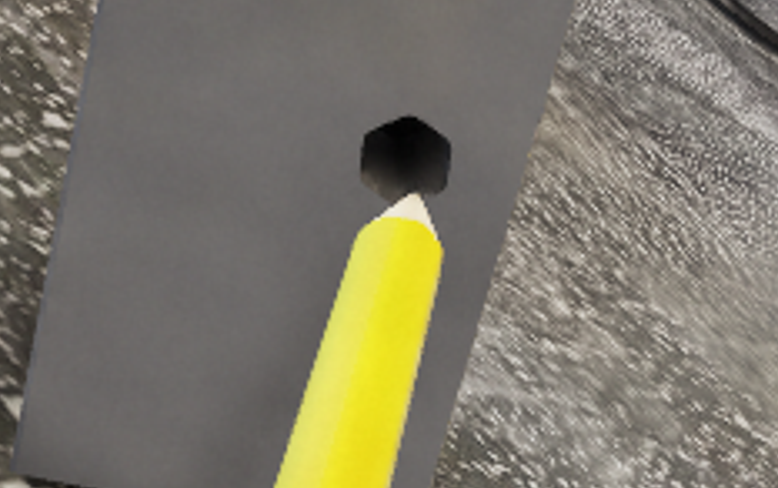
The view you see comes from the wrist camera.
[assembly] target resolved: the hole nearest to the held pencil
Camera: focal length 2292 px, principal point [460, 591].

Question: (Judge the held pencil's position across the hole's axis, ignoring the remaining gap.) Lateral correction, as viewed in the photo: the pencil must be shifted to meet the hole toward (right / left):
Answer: Left
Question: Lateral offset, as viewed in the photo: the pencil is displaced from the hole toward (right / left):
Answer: Right
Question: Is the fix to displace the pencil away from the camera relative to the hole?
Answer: Yes
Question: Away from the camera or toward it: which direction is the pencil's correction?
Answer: Away from the camera.
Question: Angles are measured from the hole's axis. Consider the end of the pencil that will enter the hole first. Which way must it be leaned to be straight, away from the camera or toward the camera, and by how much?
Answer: Toward the camera, 2°
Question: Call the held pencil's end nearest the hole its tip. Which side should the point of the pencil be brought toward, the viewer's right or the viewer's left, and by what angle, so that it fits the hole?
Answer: The viewer's left, 7°
